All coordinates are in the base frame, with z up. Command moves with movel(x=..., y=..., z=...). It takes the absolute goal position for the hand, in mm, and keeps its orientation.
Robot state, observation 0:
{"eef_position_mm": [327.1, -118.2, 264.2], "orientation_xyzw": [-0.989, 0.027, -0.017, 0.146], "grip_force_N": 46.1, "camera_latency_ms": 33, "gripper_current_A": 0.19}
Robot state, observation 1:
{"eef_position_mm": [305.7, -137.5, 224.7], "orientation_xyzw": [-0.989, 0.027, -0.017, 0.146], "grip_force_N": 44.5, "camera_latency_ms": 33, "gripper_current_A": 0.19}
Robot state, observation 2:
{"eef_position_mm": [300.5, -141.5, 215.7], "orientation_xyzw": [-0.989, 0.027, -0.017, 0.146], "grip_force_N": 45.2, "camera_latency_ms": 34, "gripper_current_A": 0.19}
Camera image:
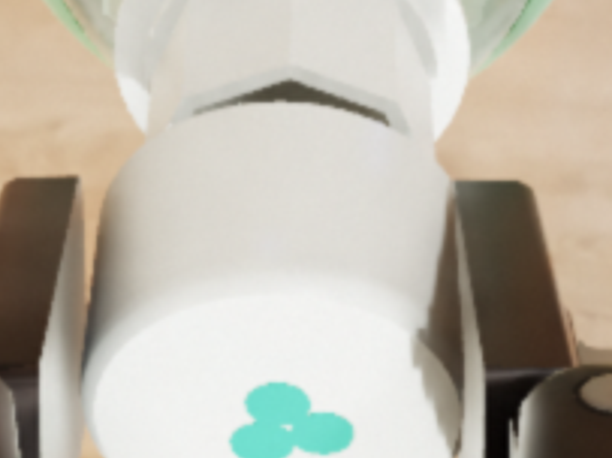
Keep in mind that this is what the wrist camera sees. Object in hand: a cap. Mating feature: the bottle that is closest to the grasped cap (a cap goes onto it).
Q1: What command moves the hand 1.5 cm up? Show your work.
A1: Now at [300.5, -141.5, 215.7]
Move by [0.0, 0.0, 15.0]
x: 300.5 + 0.0 = 300.5
y: -141.5 + 0.0 = -141.5
z: 215.7 + 15.0 = 230.7
Answer: movel(x=300.5, y=-141.5, z=230.7)
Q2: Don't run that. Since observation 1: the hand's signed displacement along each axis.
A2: [-5.2, -4.0, -9.0]
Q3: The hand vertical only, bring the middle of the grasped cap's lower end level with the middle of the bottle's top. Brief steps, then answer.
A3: Now at [300.5, -141.5, 215.7]
Move by [0.0, 0.0, -7.2]
x: 300.5 + 0.0 = 300.5
y: -141.5 + 0.0 = -141.5
z: 215.7 - 7.2 = 208.5
Answer: movel(x=300.5, y=-141.5, z=208.5)
